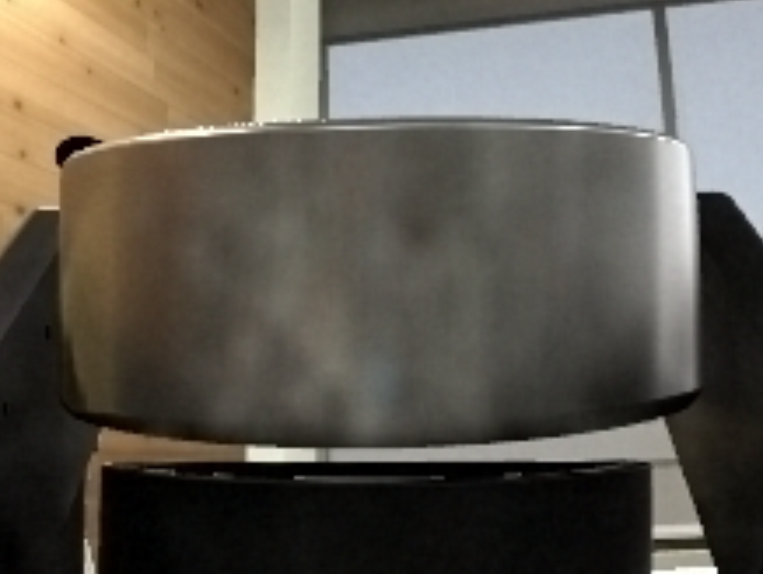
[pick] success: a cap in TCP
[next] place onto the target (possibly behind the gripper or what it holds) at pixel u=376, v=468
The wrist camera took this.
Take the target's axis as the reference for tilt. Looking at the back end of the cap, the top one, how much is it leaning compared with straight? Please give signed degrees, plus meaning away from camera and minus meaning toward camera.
-6.5°
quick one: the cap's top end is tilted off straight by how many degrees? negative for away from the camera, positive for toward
+6.5°
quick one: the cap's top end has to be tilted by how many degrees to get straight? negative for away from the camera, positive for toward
-6.5°
